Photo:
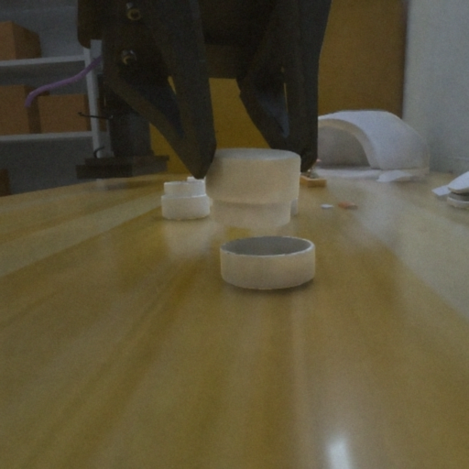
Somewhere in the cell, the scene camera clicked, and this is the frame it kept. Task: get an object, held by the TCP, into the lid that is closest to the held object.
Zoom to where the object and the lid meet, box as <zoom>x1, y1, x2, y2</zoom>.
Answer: <zoom>170, 100, 380, 310</zoom>
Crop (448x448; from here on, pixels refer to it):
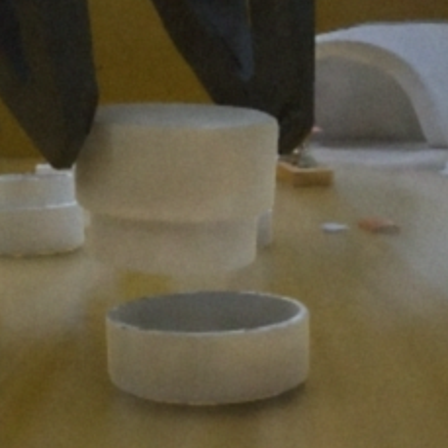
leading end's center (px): (172, 252)
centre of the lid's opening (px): (206, 310)
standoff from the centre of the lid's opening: 8.7 mm
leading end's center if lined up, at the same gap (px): (204, 259)
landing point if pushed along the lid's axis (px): (173, 301)
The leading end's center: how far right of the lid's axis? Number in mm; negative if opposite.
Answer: -5.5
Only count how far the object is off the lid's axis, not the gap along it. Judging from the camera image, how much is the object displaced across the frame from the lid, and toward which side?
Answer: 5.5 mm toward the left
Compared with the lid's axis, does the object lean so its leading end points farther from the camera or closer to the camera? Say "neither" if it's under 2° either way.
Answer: farther
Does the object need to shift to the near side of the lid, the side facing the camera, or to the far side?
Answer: near
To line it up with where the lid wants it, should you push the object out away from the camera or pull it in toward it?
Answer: Pull in
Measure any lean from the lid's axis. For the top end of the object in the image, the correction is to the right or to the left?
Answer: left
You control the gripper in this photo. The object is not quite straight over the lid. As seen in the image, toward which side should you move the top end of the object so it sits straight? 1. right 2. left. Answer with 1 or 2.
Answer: 2
